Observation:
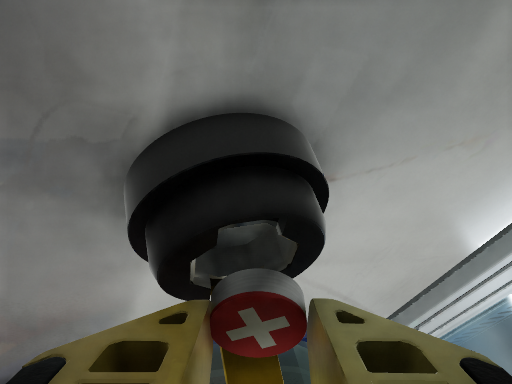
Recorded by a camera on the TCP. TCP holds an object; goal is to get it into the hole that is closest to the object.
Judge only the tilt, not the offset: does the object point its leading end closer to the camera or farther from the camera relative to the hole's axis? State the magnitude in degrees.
farther, 20°
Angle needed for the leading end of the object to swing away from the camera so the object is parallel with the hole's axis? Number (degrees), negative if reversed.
-20
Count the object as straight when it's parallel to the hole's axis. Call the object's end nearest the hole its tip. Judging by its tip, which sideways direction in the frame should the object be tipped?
Left
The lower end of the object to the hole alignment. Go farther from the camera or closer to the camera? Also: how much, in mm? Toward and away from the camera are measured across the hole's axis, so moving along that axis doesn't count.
closer, 5.3 mm
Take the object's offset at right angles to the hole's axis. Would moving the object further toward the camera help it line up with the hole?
Yes
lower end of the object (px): (257, 300)
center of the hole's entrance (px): (244, 260)
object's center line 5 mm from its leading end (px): (257, 317)
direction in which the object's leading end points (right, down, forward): [0.00, -0.57, 0.82]
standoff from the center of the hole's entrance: 8.3 mm
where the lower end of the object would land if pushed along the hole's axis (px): (248, 269)
